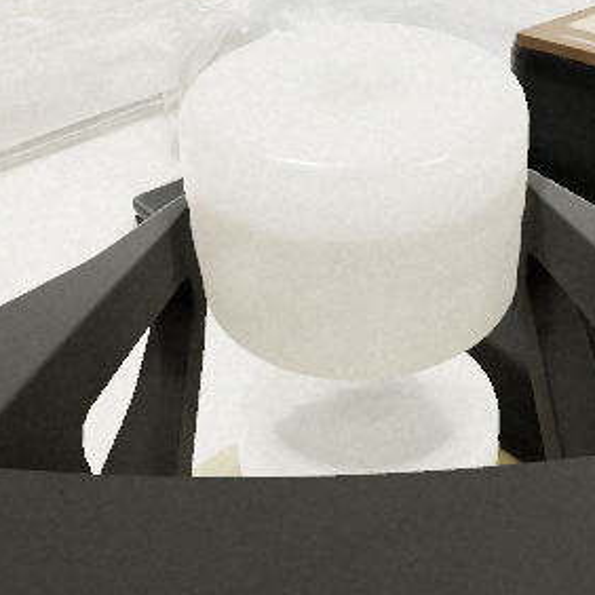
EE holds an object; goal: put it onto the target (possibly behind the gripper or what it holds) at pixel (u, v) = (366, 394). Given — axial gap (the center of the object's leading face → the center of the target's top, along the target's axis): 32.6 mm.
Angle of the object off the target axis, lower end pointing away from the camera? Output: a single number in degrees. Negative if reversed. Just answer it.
7
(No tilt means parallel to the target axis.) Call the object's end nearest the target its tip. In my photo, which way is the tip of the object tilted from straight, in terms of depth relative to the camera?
Away from the camera
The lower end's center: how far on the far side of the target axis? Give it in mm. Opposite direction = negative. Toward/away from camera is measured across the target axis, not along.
-3
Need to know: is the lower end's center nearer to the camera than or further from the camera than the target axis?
Nearer
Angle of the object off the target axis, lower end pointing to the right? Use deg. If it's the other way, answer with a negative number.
0
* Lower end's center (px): (360, 263)
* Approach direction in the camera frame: [0.02, 0.90, 0.44]
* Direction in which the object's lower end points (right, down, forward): [0.02, 0.84, 0.54]
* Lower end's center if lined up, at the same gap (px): (360, 255)
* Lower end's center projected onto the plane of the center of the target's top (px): (366, 403)
